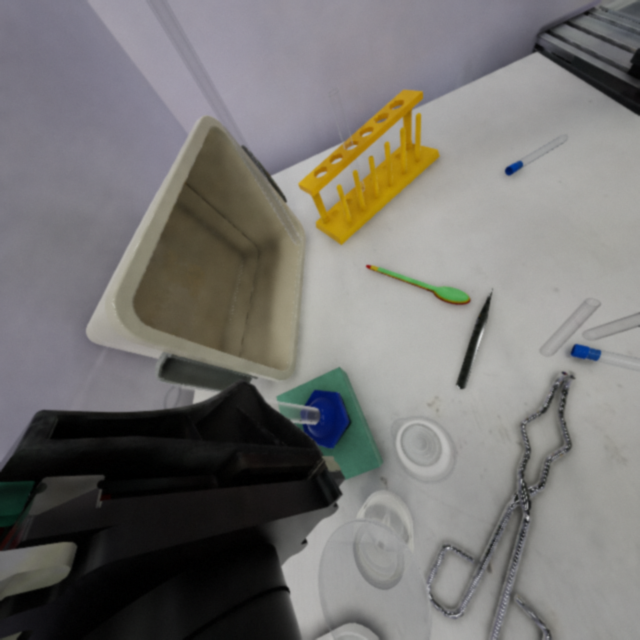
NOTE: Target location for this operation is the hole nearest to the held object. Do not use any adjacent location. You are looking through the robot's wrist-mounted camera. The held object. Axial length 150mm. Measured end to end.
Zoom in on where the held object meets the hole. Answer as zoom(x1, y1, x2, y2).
zoom(90, 240, 440, 590)
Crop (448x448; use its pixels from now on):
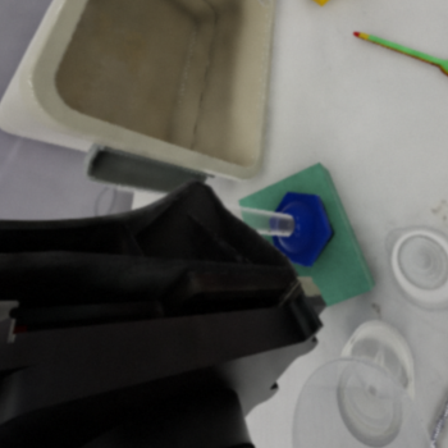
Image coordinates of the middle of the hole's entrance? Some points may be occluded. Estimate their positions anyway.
[300, 227]
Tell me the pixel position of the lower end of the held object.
[300, 226]
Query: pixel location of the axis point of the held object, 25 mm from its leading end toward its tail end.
[281, 224]
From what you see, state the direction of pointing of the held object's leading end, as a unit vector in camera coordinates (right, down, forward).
[0.58, 0.38, 0.72]
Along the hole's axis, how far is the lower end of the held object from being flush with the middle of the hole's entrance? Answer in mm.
Can't tell exactly at this size: roughly 10 to 38 mm. A closer look would settle it.
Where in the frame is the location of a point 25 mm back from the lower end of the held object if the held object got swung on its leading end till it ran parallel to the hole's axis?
[288, 225]
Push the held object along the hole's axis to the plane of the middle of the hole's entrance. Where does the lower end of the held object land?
[307, 227]
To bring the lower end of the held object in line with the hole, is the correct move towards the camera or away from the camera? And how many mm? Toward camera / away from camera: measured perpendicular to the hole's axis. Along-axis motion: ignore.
6 mm away
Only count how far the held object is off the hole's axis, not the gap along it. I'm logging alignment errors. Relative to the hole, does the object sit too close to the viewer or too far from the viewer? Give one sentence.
It sits too close to the viewer.
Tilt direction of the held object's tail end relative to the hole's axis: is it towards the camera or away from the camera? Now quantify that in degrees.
15° away
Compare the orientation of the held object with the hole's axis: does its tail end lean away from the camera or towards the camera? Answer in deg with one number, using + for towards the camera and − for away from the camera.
-15
